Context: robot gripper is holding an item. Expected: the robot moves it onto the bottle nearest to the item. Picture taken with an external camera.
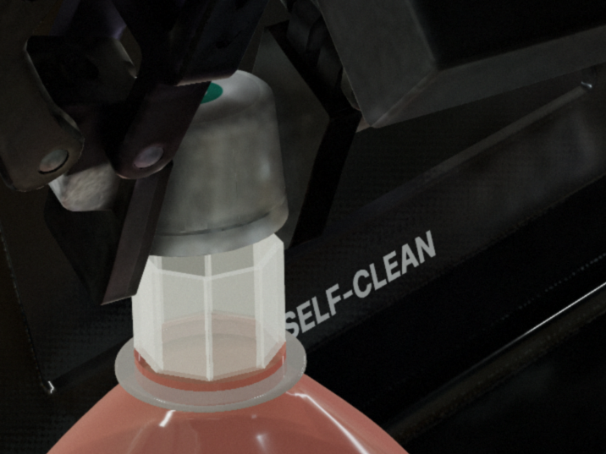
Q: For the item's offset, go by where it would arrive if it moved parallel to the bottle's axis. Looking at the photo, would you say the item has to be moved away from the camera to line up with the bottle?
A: No

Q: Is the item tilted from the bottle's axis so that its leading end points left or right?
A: Right

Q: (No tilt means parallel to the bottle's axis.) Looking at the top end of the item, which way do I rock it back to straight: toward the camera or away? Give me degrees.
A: Toward the camera, 3°

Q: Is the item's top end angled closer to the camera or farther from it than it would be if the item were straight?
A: It's angled farther from the camera.
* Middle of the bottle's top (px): (207, 244)
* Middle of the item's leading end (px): (196, 222)
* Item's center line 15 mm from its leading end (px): (187, 141)
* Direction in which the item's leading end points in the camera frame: [0.09, 0.91, 0.41]
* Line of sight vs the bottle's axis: 63°
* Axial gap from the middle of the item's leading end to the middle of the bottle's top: 3.6 mm
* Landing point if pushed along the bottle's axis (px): (197, 241)
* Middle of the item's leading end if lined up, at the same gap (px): (206, 225)
